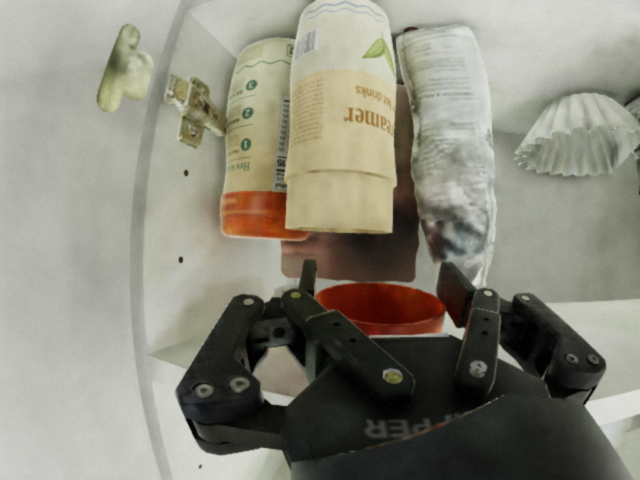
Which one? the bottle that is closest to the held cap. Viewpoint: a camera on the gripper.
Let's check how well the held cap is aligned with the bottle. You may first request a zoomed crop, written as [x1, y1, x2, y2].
[210, 110, 570, 470]
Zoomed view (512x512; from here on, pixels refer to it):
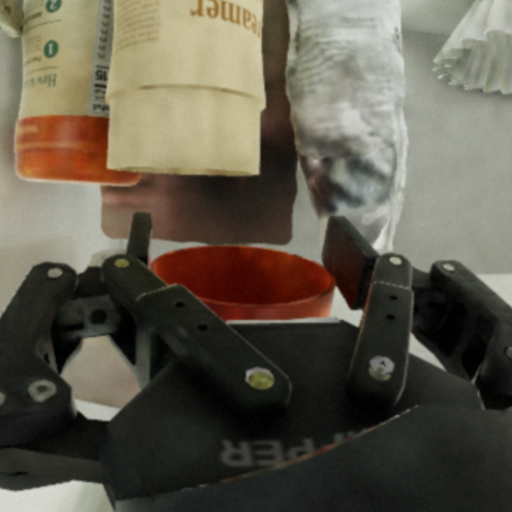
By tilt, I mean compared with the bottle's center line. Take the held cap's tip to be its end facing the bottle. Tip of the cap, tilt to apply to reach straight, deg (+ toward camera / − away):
-7°
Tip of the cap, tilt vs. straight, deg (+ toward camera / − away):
7°
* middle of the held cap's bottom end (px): [242, 269]
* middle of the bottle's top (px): [183, 171]
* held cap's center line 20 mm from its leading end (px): [238, 315]
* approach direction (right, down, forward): [0.04, -1.00, 0.01]
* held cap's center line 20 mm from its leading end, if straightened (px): [239, 317]
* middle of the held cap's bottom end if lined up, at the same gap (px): [180, 256]
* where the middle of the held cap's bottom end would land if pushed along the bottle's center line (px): [247, 171]
